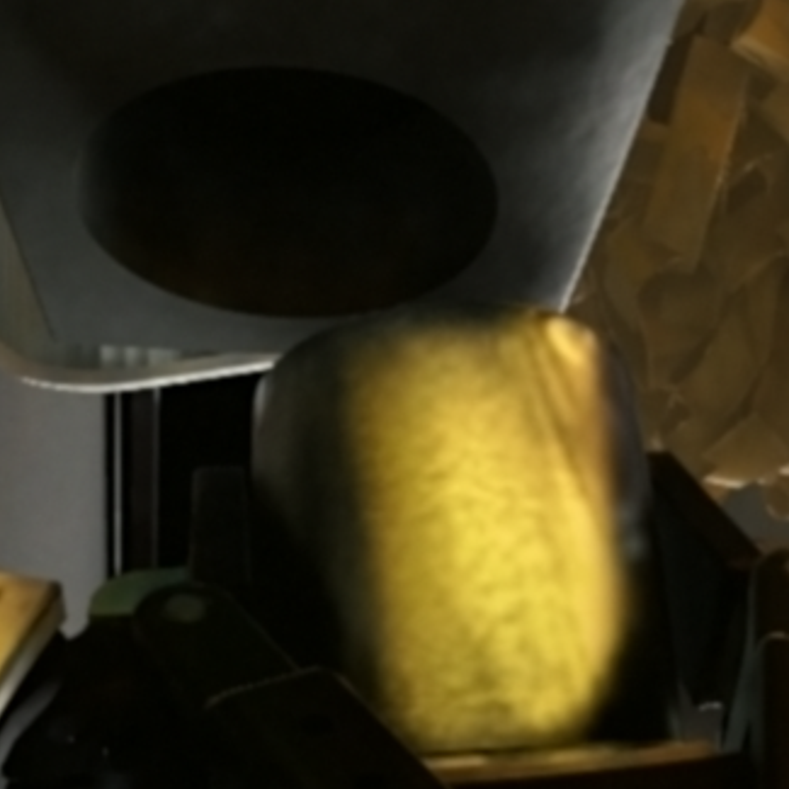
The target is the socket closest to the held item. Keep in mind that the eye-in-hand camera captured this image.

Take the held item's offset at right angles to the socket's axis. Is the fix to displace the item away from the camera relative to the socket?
No
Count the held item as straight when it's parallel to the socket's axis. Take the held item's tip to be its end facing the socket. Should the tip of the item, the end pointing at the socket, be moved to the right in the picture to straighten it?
Yes
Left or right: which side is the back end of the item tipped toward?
Right
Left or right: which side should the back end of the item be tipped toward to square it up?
Left
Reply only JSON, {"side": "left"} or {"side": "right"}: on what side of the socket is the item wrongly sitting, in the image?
{"side": "right"}
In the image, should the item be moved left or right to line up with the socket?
Left
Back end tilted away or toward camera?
away
